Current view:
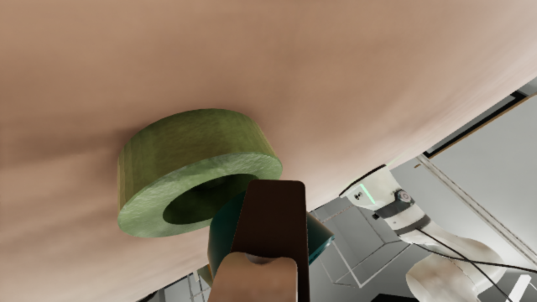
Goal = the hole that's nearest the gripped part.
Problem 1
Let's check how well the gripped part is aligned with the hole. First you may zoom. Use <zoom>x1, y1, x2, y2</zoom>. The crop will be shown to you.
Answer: <zoom>140, 80, 340, 280</zoom>
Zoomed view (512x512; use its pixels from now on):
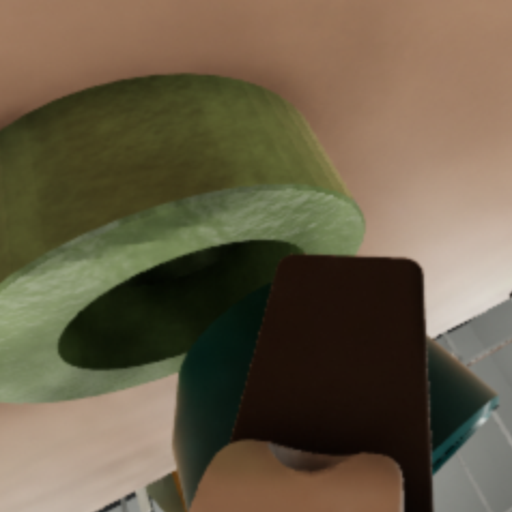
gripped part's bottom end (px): [264, 336]
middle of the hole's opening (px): [198, 309]
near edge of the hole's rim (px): [171, 259]
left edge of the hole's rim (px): [68, 364]
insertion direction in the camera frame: [-0.44, -0.76, 0.48]
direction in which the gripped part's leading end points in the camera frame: [-0.59, -0.58, 0.56]
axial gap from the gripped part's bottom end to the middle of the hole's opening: 12.5 mm
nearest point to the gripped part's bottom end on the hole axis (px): [214, 357]
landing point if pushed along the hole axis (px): [247, 292]
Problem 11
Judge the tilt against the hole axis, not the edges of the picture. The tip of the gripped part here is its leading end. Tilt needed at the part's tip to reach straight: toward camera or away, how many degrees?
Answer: Toward, 10°
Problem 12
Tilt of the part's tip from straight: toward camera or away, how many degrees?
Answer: Away, 10°
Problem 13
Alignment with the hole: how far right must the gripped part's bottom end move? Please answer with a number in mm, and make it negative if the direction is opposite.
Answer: -12.6
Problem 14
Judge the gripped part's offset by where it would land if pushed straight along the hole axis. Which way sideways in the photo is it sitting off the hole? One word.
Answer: right
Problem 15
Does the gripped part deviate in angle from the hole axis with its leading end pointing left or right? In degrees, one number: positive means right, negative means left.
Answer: -10
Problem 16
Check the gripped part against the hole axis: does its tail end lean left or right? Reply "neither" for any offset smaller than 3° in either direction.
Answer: right
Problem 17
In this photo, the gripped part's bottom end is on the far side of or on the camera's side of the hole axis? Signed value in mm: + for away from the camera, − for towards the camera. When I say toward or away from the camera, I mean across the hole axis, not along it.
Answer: 2.0
